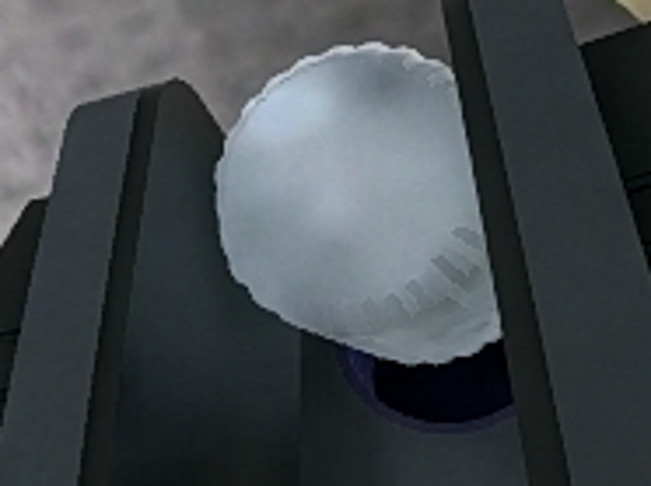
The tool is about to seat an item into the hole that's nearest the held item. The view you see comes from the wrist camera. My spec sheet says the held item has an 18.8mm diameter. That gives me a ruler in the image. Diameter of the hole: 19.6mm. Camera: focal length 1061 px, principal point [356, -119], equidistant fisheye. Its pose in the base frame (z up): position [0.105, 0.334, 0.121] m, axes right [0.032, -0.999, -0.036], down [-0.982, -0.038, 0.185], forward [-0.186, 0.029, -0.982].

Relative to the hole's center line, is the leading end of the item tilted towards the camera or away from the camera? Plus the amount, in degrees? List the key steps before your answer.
Leading end at [428, 246]
20 mm back along its center line: [346, 179]
If it were straight, that would be at [376, 106]
The difference has a component of 51.7 px towards the camera
At about 13.38 px/mm, that's 51.7 / 13.38 = 3.9 mm
Its back end leans asin(3.9 / 20) = 11° that way, so its leading end points away from the camera
=> away, 11°
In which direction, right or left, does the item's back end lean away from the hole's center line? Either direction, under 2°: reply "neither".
left
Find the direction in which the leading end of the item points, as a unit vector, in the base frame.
[-0.64, -0.30, -0.71]
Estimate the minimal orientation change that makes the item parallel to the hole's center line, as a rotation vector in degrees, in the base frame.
[0, 13, -6]
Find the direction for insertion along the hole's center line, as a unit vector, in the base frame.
[-0.81, -0.22, -0.54]
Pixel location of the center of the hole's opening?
[452, 320]
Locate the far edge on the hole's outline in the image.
[419, 232]
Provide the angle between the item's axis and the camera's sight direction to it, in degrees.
19°
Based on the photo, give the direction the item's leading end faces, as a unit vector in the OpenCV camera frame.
[0.31, 0.51, 0.80]
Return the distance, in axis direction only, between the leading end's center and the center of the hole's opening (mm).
15.3 mm
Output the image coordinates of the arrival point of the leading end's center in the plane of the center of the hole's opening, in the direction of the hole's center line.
[456, 318]
